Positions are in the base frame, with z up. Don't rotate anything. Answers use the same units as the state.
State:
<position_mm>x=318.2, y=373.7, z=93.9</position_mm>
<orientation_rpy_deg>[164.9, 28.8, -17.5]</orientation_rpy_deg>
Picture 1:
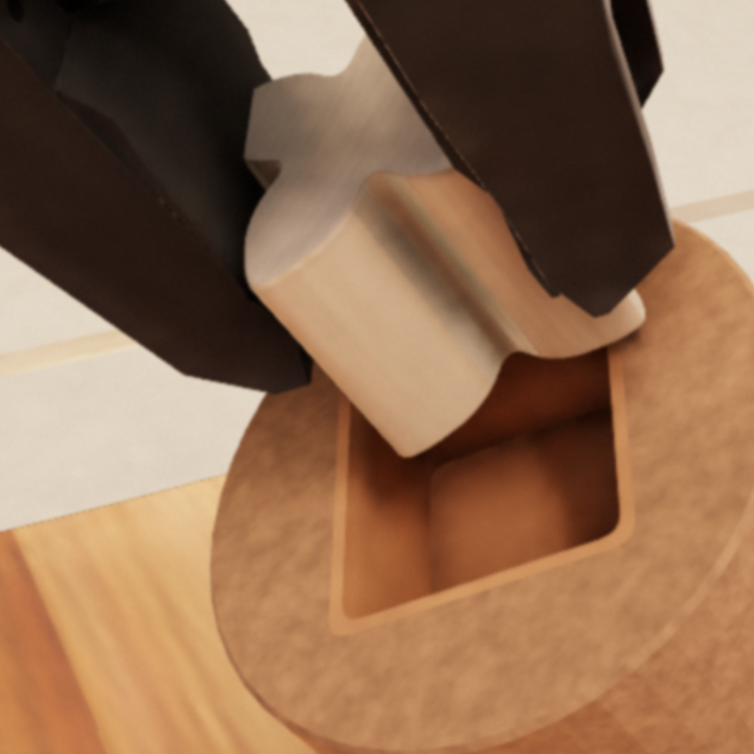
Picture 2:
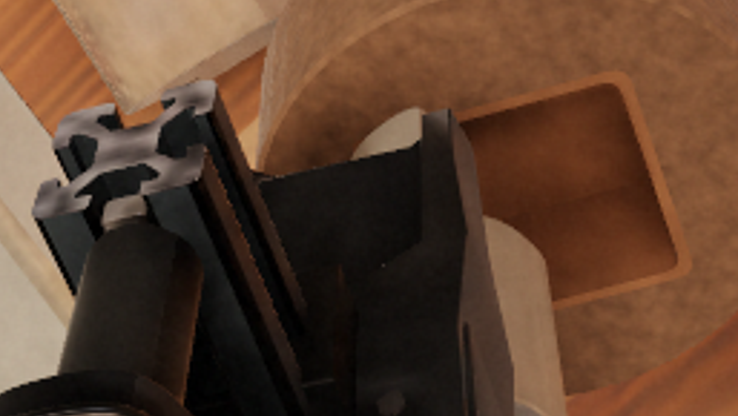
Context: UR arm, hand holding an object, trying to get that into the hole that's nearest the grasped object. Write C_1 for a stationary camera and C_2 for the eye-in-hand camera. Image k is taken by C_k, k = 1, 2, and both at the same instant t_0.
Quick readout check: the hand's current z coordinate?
93.9 mm
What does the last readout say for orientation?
[164.9, 28.8, -17.5]
